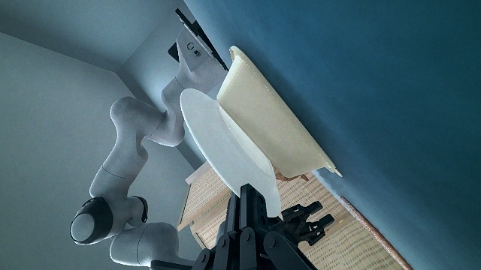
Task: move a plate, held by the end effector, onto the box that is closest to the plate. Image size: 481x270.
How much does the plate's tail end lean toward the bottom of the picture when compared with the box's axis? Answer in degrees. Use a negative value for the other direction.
-4
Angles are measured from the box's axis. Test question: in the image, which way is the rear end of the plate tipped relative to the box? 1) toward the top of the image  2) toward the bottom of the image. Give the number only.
1
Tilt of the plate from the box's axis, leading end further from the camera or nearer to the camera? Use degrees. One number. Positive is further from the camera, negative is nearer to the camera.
-3
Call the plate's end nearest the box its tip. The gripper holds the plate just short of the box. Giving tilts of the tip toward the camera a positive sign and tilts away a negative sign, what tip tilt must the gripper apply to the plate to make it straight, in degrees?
-3°
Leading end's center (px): (247, 137)
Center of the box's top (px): (251, 135)
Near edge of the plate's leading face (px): (238, 145)
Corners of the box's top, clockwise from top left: (214, 100), (222, 99), (274, 157), (287, 181)
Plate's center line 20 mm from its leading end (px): (237, 145)
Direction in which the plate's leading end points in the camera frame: [0.78, -0.59, -0.21]
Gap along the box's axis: 6.1 mm
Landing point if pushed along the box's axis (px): (251, 135)
